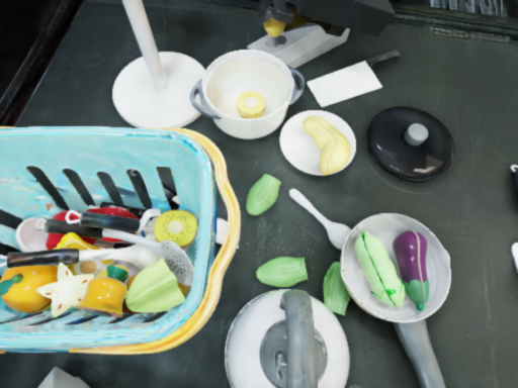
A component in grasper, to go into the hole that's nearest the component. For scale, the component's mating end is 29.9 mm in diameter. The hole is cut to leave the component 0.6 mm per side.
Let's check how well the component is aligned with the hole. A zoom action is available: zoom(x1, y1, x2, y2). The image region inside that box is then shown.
zoom(220, 0, 330, 110)
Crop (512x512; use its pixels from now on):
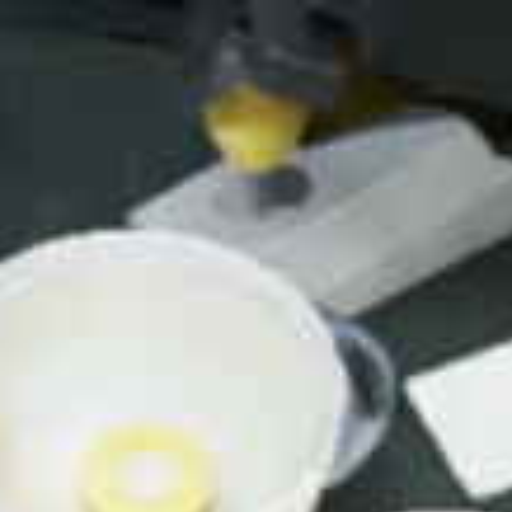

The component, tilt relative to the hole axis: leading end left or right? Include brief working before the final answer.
Leading end at (254, 171)
20 mm back along its center line: (256, 104)
If it were straight, that would be at (243, 108)
The difference has a component of 13.8 px right
At about 3.42 px/mm, that's 13.8 / 3.42 = 4.0 mm
Its tail end leans asin(4.0 / 20) = 12° that way, so its leading end points left
Answer: Left

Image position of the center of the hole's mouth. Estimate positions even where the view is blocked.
(263, 193)

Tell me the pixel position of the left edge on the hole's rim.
(214, 205)

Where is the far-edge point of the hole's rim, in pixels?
(259, 167)

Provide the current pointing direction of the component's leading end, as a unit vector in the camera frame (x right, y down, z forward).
[0.01, 0.64, 0.77]

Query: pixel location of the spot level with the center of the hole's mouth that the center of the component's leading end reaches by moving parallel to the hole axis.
(260, 201)
